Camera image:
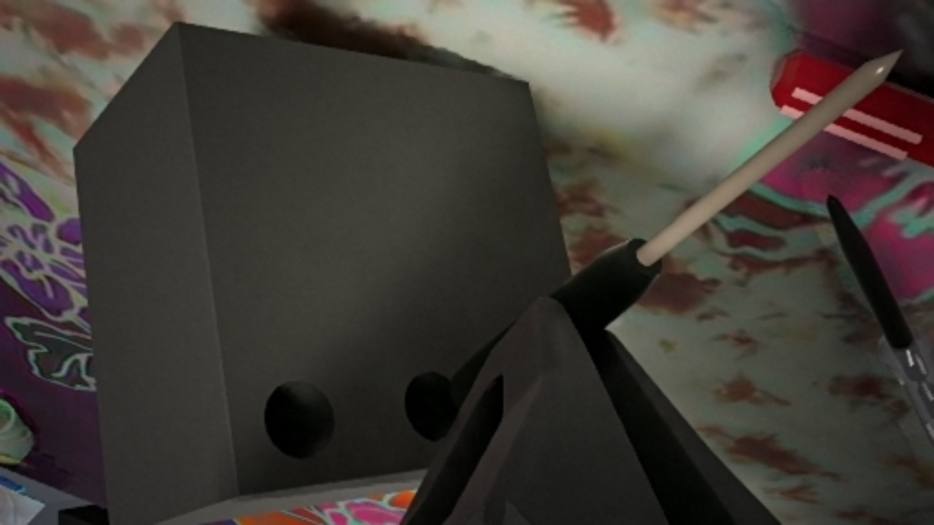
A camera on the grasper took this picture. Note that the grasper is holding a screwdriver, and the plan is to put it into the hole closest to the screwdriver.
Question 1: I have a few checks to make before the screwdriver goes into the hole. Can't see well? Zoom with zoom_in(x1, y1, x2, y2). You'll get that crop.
zoom_in(340, 320, 530, 510)
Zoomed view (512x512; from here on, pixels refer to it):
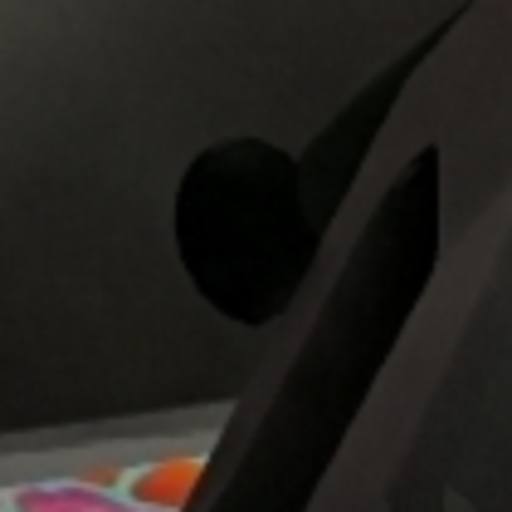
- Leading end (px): (346, 208)
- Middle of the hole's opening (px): (253, 230)
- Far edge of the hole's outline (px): (324, 205)
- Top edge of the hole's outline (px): (222, 138)
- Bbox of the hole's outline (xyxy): [175, 137, 329, 326]
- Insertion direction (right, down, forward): [-0.60, 0.31, 0.73]
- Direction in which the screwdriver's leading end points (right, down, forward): [-0.48, 0.49, 0.73]
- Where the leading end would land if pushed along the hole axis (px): (238, 247)
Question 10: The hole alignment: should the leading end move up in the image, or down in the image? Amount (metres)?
Up, 0.0007 m
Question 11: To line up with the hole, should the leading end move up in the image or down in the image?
Up
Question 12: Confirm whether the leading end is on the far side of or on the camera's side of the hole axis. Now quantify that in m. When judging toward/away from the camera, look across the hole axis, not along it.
Camera's side, 0.0017 m
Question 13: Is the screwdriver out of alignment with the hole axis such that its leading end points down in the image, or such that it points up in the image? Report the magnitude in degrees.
Down, 12°
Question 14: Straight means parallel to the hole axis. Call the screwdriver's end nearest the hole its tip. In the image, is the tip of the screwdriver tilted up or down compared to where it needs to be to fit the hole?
down
